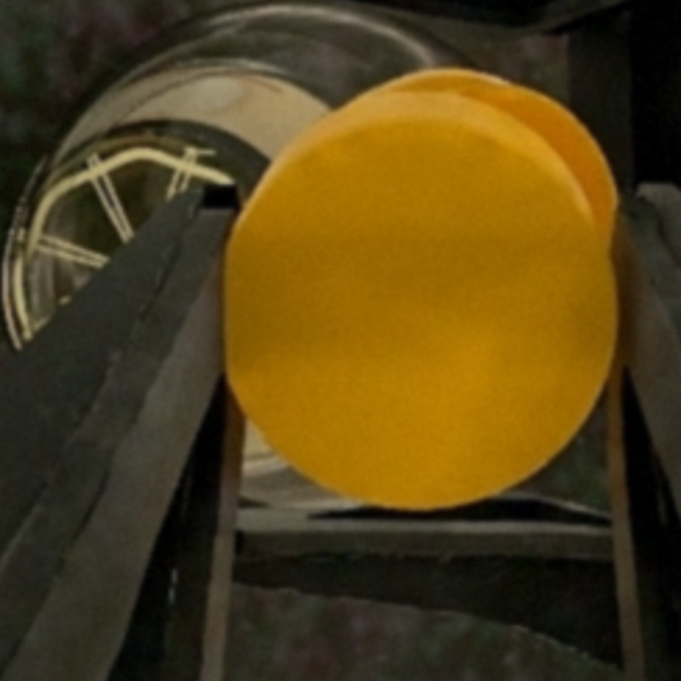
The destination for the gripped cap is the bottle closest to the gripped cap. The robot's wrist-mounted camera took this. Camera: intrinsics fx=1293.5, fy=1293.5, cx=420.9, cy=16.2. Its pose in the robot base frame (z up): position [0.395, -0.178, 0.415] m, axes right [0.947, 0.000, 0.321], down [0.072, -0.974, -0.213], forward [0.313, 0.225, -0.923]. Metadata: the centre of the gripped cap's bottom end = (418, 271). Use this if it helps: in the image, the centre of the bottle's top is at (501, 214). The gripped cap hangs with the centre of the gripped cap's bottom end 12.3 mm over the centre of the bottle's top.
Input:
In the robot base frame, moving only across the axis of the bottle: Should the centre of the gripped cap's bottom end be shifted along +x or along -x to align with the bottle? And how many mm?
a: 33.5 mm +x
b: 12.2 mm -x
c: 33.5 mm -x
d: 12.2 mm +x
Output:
d

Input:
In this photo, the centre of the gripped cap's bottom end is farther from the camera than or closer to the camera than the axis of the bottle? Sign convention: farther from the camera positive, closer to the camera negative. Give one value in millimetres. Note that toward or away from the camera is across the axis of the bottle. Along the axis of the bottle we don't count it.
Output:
-13.0

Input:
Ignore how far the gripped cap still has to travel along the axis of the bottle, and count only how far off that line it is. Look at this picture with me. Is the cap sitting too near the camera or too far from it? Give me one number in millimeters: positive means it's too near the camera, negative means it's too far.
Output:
+13.0 mm

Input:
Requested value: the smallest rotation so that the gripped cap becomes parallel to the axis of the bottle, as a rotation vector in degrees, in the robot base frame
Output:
[-17, 19, 0]

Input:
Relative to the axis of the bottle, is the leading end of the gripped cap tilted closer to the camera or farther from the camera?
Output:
farther

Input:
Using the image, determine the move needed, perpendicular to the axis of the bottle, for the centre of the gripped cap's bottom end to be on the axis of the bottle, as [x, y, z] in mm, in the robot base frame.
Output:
[12.2, 5.7, 0.0]

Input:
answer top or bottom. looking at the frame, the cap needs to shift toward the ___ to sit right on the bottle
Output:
top

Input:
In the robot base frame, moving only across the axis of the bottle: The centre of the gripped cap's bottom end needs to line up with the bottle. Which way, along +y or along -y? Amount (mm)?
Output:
+y, 5.7 mm

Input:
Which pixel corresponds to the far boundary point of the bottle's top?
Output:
(620, 196)

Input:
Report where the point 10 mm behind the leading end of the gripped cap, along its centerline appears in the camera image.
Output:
(416, 308)

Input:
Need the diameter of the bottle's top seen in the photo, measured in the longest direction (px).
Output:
274 px

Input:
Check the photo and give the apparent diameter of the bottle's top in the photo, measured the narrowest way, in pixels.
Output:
248 px

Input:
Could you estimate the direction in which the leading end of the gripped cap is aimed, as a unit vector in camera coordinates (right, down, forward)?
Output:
[0.01, -0.07, 1.00]

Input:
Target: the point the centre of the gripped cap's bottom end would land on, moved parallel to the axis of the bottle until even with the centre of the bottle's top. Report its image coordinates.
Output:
(374, 275)

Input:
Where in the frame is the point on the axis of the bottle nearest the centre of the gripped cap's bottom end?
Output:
(556, 203)
